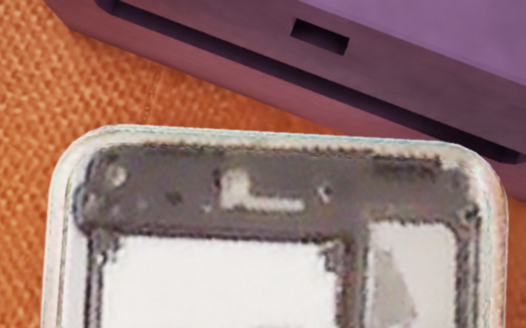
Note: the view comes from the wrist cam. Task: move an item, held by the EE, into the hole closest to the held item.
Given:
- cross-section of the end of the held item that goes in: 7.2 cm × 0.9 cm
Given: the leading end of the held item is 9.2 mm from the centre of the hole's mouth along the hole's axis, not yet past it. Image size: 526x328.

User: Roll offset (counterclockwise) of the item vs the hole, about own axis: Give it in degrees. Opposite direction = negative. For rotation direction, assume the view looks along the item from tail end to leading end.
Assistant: -1
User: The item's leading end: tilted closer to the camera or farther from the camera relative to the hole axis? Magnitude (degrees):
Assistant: 3 degrees closer
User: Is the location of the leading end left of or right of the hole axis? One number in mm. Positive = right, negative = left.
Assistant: 0
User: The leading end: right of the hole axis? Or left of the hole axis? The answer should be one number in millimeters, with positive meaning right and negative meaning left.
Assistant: 0
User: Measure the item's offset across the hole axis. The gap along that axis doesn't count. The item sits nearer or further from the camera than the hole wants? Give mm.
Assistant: Further, 2 mm.
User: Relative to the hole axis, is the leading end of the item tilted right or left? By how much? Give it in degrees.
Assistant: 18 degrees left
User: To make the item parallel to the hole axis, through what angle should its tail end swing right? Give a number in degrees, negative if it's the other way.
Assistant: -18
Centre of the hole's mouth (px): [305, 80]
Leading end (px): [282, 134]
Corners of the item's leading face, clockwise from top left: [86, 120], [479, 142], [459, 146], [100, 127]
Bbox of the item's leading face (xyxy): [86, 120, 479, 146]
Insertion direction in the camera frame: [0.36, -0.93, 0.10]
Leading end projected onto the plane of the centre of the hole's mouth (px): [302, 82]
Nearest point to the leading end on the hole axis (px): [285, 133]
